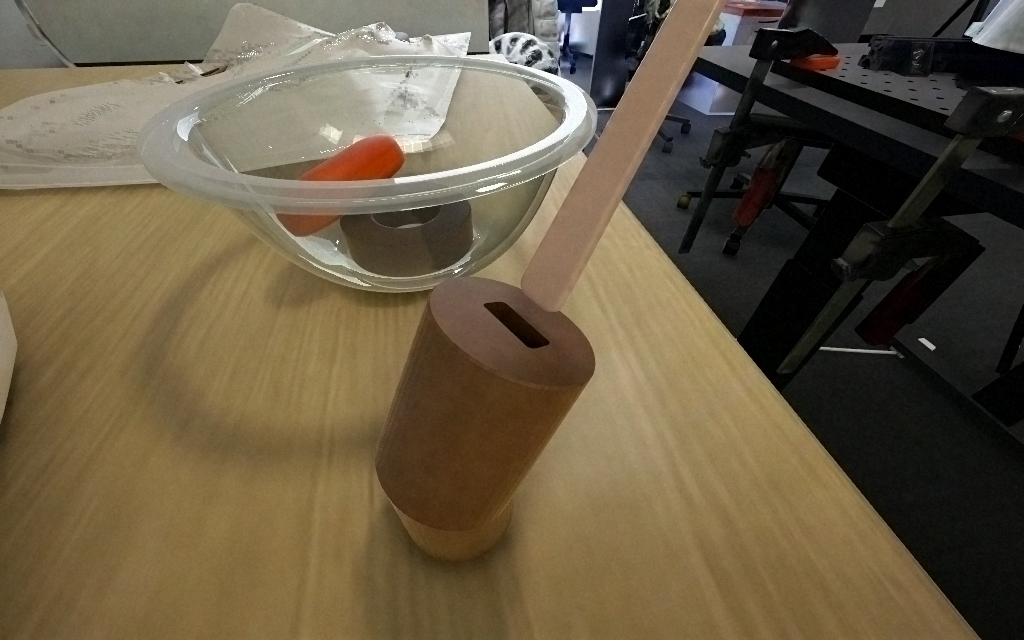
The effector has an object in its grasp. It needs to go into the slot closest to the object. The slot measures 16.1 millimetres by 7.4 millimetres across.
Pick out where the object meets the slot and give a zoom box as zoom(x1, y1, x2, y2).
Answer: zoom(380, 60, 680, 360)
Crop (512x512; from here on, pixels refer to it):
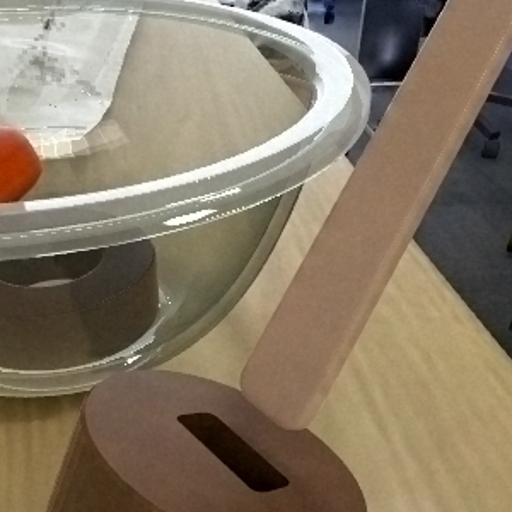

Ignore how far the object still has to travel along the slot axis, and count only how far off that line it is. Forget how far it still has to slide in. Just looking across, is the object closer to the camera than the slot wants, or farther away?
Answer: farther away

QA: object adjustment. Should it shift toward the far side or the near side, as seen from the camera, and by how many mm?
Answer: Near side, 4.1 mm

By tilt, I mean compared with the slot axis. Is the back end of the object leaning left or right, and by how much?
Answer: Right, 2°

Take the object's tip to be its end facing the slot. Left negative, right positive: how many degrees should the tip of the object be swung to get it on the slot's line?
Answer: 2°

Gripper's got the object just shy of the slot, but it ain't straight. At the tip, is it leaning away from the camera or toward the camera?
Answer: Toward

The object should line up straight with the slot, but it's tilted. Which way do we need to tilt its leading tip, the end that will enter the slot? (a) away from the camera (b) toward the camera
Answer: a

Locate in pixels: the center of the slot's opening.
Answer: x=232, y=449

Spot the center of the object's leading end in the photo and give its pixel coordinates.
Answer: x=267, y=413

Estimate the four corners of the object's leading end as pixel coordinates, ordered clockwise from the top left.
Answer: x=232, y=390, x=245, y=390, x=303, y=436, x=290, y=438

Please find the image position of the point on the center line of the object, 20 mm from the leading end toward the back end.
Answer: x=344, y=270

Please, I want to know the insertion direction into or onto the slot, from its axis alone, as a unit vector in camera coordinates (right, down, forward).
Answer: [-0.39, 0.80, 0.46]

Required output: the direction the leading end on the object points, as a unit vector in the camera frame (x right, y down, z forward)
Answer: [-0.42, 0.81, 0.41]

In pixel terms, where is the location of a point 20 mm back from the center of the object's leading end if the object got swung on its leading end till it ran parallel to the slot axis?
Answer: x=339, y=269

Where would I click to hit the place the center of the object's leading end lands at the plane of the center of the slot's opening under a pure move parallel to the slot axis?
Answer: x=251, y=443
